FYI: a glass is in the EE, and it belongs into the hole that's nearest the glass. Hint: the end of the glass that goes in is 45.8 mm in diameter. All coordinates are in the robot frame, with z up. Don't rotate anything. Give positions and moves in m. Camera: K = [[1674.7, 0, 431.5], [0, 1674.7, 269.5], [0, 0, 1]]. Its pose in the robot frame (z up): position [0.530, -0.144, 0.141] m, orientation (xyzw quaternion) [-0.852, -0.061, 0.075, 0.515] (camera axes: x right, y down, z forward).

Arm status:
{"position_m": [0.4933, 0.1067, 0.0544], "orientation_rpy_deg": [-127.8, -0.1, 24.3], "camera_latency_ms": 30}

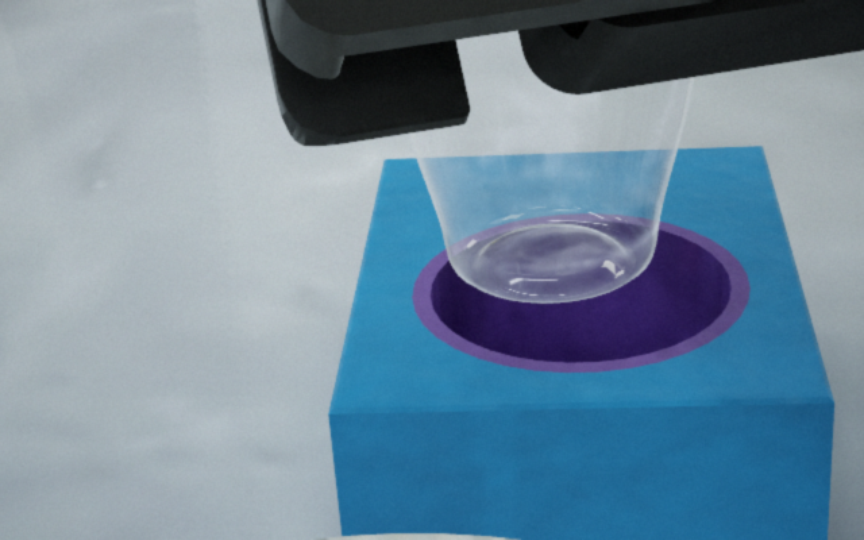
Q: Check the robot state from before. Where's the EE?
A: [0.4933, 0.1067, 0.0544]

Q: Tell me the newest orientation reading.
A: [-127.8, -0.1, 24.3]

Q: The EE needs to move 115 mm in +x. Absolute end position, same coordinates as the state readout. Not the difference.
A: [0.6083, 0.1067, 0.0544]
